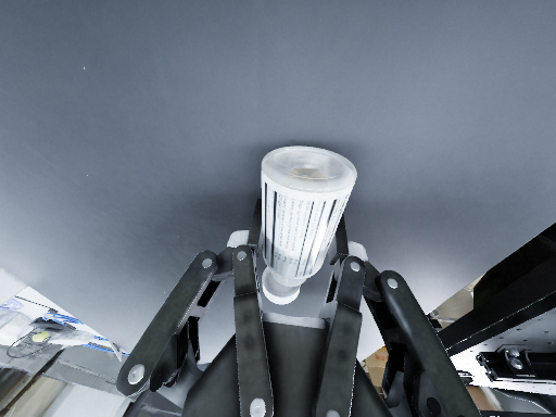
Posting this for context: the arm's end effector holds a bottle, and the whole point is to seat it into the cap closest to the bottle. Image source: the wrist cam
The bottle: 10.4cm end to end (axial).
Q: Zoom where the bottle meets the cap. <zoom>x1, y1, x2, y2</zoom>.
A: <zoom>180, 120, 400, 340</zoom>
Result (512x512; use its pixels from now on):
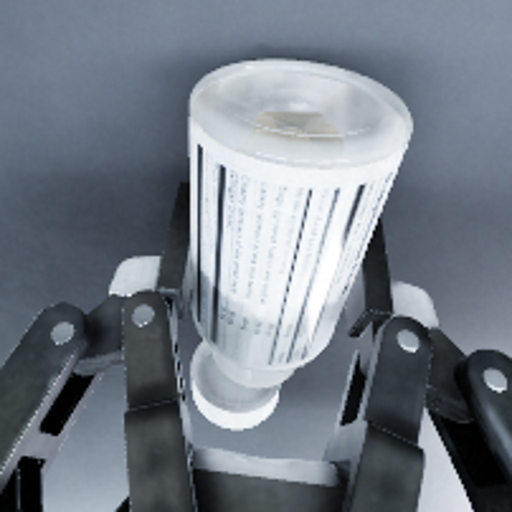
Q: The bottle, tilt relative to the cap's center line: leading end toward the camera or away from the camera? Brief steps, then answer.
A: Leading end at [255, 344]
50 mm back along its center line: [270, 258]
If it were straight, that would be at [270, 251]
The difference has a component of 7.0 px toward the camera
At about 2.11 px/mm, that's 7.0 / 2.11 = 3.3 mm
Its back end leans asin(3.3 / 50) = 4° that way, so its leading end points away from the camera
So: Away
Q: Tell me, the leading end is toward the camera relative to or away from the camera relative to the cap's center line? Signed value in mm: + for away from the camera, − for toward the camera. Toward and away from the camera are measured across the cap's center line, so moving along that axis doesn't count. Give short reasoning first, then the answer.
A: Leading end at [255, 344], cap at [237, 366]
Gap along the axis ≈ 22.2 mm
Pushed straight in, it lands at [250, 375]
Its miss has a component of 5.9 px toward the camera
Scale that way ≈ 2.12 px/mm
Offset = 5.9 / 2.12 = 2.8 mm
So: -2.8
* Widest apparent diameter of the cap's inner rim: 81 px
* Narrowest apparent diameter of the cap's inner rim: 73 px
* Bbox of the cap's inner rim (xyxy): [197, 332, 276, 407]
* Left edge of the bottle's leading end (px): [212, 336]
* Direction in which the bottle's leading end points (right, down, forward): [-0.05, 0.77, 0.63]
